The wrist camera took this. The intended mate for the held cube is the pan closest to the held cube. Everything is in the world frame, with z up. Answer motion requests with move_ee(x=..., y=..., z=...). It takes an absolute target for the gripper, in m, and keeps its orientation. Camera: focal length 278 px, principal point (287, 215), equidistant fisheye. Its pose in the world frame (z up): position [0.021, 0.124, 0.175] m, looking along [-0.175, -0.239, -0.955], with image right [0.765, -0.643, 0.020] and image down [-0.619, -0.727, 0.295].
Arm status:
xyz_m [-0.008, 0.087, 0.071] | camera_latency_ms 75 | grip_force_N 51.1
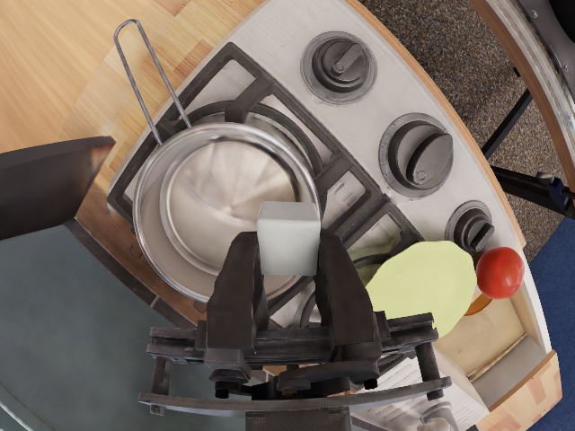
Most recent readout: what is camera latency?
75 ms

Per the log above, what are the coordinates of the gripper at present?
[-0.008, 0.087, 0.071]

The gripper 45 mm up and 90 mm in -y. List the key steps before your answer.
Now at [-0.008, 0.087, 0.071]
Move by [0.000, -0.090, 0.045]
x: -0.008 + 0.000 = -0.008
y: 0.087 - 0.090 = -0.003
z: 0.071 + 0.045 = 0.116
So: move_ee(x=-0.008, y=-0.003, z=0.116)
